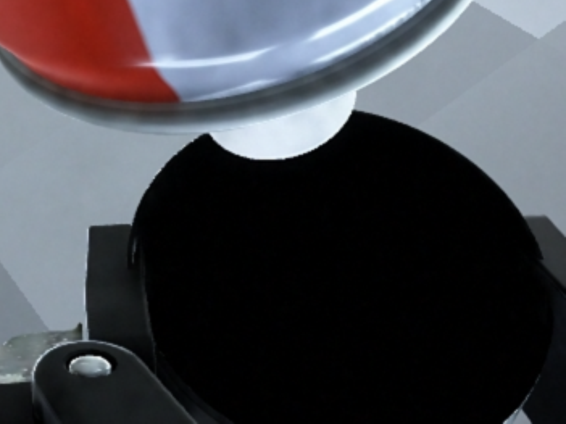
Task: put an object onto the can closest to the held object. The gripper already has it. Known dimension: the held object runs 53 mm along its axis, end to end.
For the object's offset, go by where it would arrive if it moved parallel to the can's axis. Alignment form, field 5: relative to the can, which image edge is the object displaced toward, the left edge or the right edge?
Right edge
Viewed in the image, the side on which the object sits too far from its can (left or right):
Right
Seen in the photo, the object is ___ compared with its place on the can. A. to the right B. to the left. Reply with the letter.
A
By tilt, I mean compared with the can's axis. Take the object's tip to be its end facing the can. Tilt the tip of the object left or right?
Left
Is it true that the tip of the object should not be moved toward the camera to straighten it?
Yes
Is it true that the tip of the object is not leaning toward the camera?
No
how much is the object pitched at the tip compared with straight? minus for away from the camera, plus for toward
+7°
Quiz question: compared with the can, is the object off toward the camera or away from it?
Away from it
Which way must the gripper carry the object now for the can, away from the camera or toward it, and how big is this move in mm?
Toward the camera, 1 mm.
